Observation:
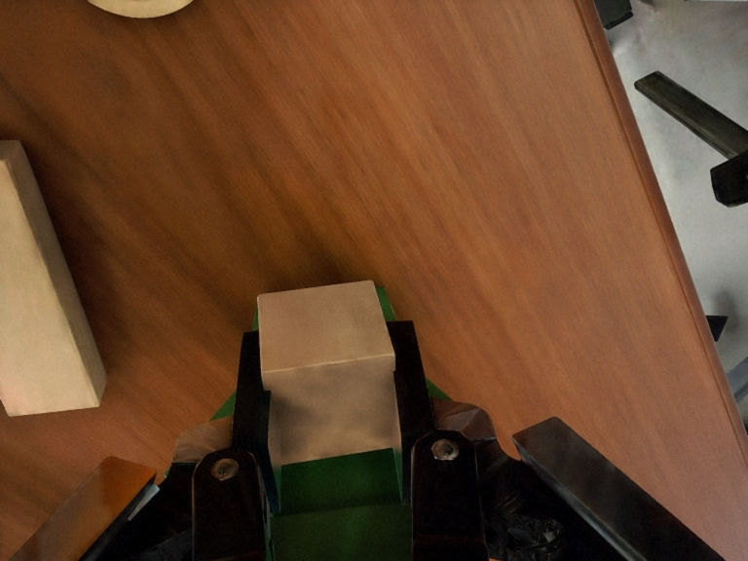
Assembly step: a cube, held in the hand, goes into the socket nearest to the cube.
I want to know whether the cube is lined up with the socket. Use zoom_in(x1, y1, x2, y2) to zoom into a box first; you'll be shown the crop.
zoom_in(170, 221, 510, 561)
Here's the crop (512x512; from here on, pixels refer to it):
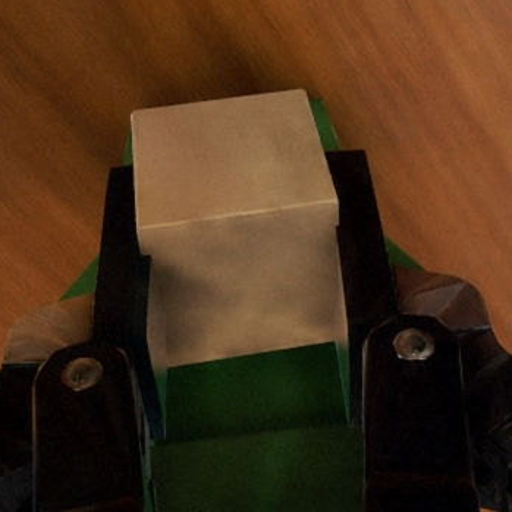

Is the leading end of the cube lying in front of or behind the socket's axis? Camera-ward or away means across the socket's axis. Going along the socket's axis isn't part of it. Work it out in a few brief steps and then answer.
Leading end at (241, 288), socket at (243, 349)
Gap along the axis ≈ 10.4 mm
Pushed straight in, it lands at (246, 331)
Its miss has a component of 17.1 px away from the viewer
Scale that way ≈ 4.54 px/mm
Offset = 17.1 / 4.54 = 3.8 mm
Final answer: Behind

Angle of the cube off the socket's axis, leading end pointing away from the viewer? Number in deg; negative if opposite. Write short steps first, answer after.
If it were straight, the cube would be seen about 44° from end-on
It's seen about 45° from end-on
Its back end leans 45 - 44 = 1° away from the viewer, so its leading end points toward the viewer
Final answer: -1

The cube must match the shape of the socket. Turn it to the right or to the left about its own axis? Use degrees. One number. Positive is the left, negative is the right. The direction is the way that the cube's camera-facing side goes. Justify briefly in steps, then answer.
Across its leading end, its midline runs from (156, 301) to (325, 276)
Matched to the socket, that would run from (156, 297) to (326, 280)
So it's rolled about 4° to the right
Final answer: 4

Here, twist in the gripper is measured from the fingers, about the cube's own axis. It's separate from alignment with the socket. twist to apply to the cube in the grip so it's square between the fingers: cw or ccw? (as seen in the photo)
cw

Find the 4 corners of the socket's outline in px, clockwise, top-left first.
(148, 286), (328, 267), (353, 422), (142, 446)

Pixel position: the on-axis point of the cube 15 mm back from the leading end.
(234, 219)

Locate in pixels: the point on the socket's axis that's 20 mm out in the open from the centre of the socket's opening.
(232, 263)

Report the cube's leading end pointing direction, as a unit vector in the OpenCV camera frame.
[0.04, 0.83, 0.56]

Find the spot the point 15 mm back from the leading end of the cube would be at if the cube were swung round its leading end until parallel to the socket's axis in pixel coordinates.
(233, 221)
